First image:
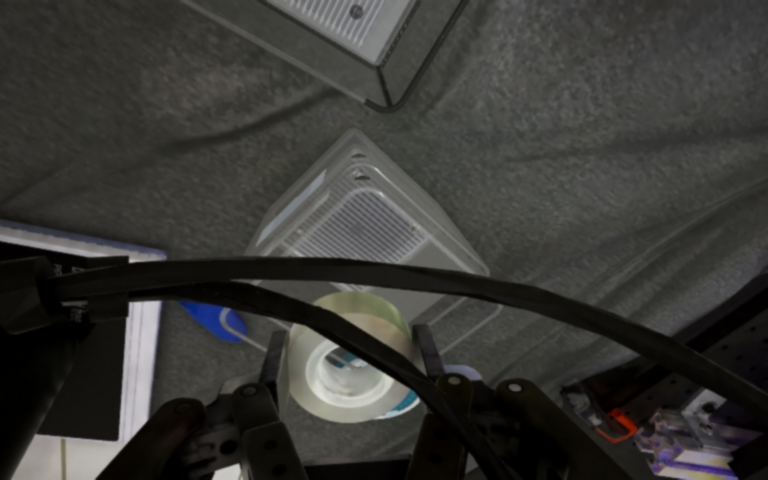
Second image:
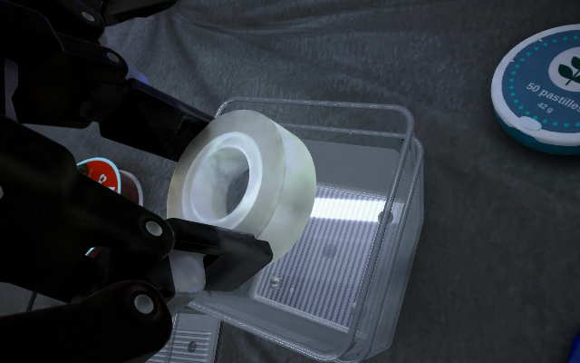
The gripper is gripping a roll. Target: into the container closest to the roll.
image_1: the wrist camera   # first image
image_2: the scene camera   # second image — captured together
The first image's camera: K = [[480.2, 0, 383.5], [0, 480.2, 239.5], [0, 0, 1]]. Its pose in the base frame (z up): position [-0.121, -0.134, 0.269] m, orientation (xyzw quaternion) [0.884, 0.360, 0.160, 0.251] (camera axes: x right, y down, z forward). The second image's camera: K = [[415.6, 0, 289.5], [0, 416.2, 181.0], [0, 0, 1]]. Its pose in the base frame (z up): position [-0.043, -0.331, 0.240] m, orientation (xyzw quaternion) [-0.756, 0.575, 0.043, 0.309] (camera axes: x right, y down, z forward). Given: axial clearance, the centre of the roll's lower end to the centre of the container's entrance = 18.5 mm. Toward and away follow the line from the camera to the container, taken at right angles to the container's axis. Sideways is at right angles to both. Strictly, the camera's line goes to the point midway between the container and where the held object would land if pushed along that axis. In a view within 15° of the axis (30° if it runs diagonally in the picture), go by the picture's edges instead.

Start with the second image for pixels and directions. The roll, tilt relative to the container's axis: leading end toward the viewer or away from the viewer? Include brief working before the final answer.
Leading end at (254, 197)
10 mm back along its center line: (236, 189)
If it were straight, that would be at (241, 186)
The difference has a component of 1.4 px away from the viewer
At about 2.16 px/mm, that's 1.4 / 2.16 = 0.6 mm
Its rear end leans asin(0.6 / 10) = 3° that way, so its leading end points toward the viewer
=> toward
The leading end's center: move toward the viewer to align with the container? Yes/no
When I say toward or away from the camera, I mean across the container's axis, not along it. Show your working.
The second image: leading end at (254, 197), container at (269, 200)
The first image: leading end at (350, 345), container at (365, 313)
Let g be the gap along the axis, d the offset away from the second image's camera, and s the offset downward in the second image
s ≈ 2.3 mm
In the second image it looks 4.9 mm out along the axis: 0.6 g + 0.8 d - 0.01 s = 4.9
In the first image it looks 12.7 mm out along the axis: 0.68 g - 0.23 d - 0.69 s = 12.7
Solving: g = 18.4 mm, d = -7.7 mm
=> no
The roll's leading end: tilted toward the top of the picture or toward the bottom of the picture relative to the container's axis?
up
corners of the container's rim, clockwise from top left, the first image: (217, 322), (365, 184), (505, 306), (365, 405)
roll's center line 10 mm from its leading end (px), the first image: (351, 358)
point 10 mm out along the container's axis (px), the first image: (367, 328)
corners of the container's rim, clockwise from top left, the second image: (224, 98), (413, 109), (339, 362), (142, 281)
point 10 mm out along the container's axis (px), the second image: (257, 191)
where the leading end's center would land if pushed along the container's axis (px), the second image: (277, 214)
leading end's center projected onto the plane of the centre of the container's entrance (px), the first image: (348, 316)
